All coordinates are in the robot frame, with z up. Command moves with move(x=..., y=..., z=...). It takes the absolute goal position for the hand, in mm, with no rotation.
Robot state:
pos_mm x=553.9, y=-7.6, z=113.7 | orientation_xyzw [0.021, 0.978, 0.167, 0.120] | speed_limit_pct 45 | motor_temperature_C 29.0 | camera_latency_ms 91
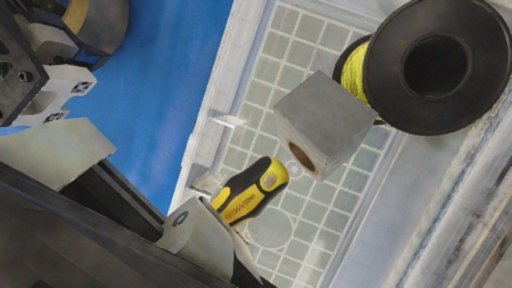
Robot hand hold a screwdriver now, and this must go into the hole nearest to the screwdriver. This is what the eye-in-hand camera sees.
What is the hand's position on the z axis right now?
113.7 mm
